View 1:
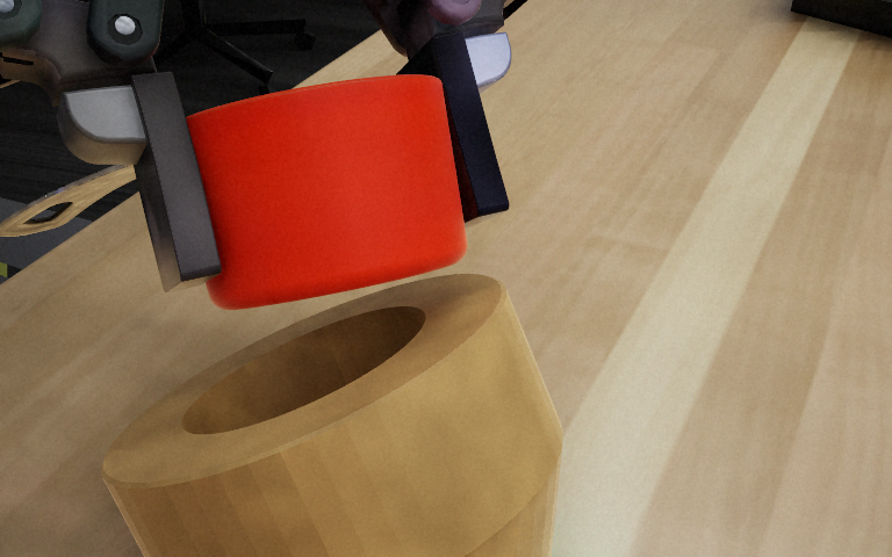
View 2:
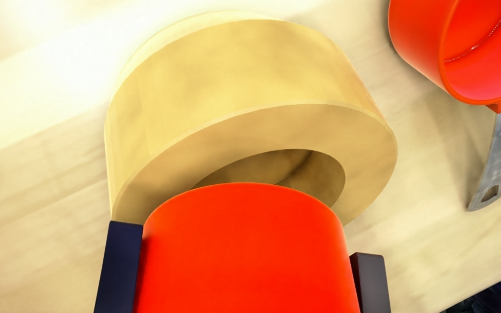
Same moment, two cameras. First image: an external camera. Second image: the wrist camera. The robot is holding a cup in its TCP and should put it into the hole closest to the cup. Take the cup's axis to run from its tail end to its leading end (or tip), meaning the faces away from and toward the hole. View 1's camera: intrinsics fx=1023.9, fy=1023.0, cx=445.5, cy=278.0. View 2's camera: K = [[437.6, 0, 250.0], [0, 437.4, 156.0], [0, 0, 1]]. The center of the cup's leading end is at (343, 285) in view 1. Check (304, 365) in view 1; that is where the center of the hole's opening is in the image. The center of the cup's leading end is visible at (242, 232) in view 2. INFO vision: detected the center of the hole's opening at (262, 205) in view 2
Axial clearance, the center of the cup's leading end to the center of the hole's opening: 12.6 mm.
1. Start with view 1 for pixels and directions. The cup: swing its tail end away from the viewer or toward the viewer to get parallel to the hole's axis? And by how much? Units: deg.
7° toward
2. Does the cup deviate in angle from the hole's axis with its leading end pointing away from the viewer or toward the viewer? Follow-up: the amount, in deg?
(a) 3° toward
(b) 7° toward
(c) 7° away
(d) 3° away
b
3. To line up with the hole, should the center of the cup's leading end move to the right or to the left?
left
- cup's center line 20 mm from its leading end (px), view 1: (322, 184)
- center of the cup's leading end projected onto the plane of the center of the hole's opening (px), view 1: (368, 342)
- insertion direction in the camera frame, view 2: [-0.26, -0.77, 0.58]
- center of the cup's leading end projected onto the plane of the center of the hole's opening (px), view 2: (231, 192)
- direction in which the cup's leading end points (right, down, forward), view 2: [-0.01, -0.79, 0.62]
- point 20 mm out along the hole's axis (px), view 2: (282, 267)
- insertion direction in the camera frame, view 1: [0.38, 0.90, 0.22]
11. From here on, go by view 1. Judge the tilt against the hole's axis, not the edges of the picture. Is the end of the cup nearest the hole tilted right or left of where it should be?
left
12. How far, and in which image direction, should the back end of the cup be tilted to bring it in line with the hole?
13° to the left
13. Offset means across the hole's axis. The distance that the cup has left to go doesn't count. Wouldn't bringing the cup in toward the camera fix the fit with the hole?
No
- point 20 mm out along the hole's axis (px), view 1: (262, 275)
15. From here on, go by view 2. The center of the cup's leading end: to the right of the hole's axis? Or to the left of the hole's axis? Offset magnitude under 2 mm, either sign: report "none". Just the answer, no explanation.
left
